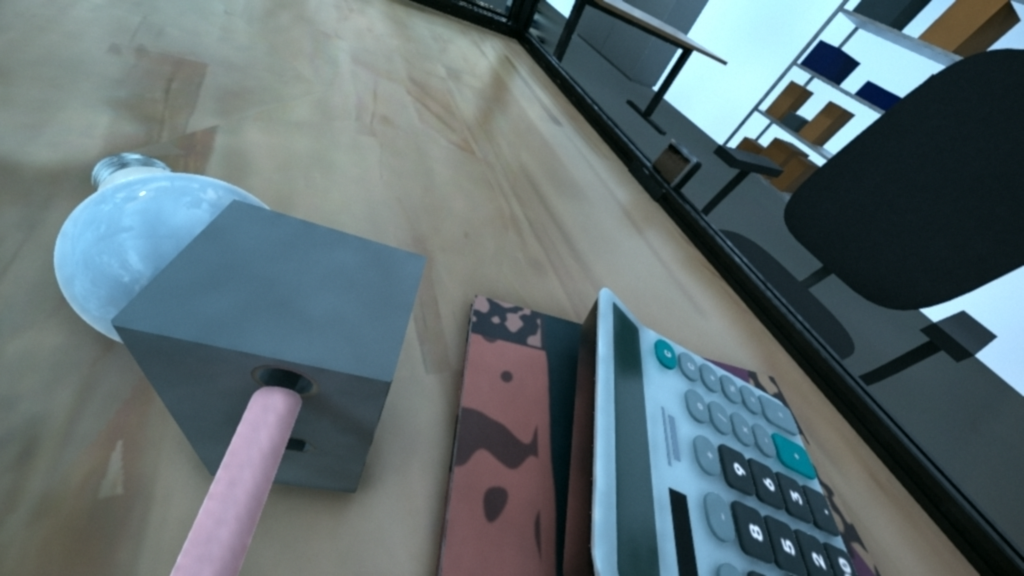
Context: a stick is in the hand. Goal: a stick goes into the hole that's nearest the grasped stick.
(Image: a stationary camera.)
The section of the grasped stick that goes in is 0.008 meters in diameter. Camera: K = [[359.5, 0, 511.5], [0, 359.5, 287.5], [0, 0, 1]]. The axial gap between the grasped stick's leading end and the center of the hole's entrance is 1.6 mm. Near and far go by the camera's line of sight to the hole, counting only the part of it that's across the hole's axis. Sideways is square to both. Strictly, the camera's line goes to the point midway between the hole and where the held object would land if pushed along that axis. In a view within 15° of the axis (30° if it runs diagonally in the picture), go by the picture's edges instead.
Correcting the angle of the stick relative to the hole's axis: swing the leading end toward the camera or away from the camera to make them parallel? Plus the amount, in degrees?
9.9° away

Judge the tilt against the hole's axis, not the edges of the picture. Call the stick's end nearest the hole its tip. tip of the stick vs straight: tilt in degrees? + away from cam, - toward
-9.9°

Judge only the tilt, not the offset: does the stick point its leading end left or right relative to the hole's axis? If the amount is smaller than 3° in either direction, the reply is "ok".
Left

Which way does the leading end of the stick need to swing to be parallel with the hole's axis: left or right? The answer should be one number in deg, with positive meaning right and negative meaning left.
4.4

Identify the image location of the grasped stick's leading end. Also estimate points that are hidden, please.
(281, 390)

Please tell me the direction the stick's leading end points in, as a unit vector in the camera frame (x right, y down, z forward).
[0.06, -0.83, 0.55]

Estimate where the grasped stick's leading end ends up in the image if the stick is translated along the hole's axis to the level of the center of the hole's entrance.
(285, 382)

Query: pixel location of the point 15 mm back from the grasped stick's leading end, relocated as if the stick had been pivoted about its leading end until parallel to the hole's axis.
(236, 478)
